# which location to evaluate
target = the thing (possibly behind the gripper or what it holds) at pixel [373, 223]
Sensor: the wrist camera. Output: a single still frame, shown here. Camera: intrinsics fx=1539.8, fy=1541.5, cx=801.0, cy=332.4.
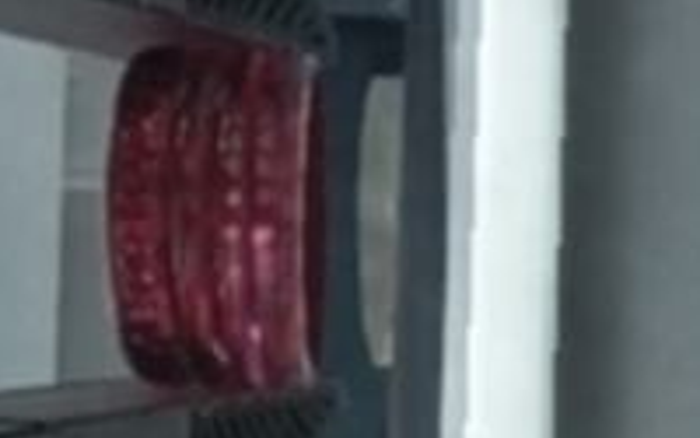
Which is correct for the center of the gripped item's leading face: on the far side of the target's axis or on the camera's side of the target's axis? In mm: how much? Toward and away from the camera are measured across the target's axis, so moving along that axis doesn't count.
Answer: Can't tell exactly from this view: probably between 12.0 mm to the camera's side and 3.0 mm to the far side. A closer look or another angle would help.
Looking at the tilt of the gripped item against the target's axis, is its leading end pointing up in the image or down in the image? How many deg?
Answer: down, 1°
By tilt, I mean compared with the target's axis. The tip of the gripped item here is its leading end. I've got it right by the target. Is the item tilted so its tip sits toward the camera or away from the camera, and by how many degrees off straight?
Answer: Tip toward the camera, 9°
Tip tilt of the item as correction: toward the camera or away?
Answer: As correction, the tip should be tilted 9° away from the camera.
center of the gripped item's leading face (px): (317, 221)
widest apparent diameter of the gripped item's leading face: 336 px
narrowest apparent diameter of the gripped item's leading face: 24 px
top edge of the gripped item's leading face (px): (318, 51)
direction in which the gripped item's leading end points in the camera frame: [0.97, 0.01, 0.23]
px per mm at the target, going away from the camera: 1.0
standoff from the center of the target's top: 6.2 mm
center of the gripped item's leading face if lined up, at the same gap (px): (317, 222)
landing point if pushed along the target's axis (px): (374, 221)
